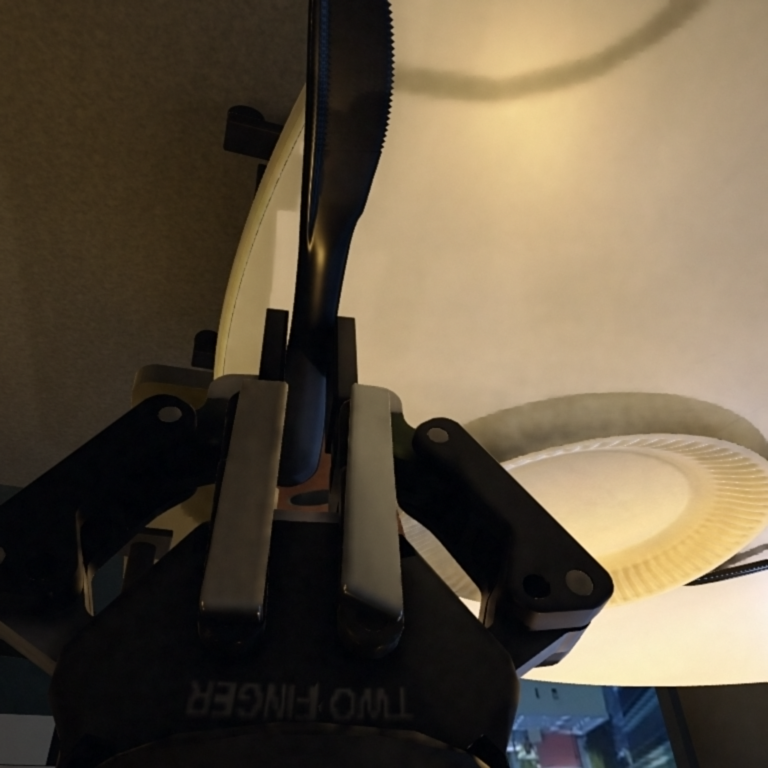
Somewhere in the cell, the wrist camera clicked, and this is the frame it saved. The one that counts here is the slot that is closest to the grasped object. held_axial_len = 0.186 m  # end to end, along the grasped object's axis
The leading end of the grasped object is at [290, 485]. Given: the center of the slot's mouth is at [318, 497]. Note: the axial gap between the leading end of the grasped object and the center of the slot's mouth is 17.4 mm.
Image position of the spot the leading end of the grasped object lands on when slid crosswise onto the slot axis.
[324, 475]
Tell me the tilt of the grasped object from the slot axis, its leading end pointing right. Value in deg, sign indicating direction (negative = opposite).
+2
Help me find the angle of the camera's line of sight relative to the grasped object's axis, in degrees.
36
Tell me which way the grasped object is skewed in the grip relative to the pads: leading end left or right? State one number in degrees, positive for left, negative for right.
0
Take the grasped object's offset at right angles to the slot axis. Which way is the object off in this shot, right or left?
It's off to the left.
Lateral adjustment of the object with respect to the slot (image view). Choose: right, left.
Right
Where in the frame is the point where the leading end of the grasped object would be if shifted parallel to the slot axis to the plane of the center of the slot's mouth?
[285, 507]
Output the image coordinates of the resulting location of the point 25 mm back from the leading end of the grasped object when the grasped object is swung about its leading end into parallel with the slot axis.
[297, 448]
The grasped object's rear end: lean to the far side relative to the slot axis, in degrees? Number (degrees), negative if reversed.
+5
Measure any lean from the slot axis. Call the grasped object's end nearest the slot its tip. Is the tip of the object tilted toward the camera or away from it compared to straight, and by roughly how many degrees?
Toward the camera, 5°
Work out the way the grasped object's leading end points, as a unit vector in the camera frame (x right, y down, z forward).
[-0.17, 0.69, 0.70]
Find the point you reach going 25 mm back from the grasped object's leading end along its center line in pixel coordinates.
[295, 442]
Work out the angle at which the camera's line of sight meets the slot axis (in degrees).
30
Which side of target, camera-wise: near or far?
Near.
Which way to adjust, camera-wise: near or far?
Far.
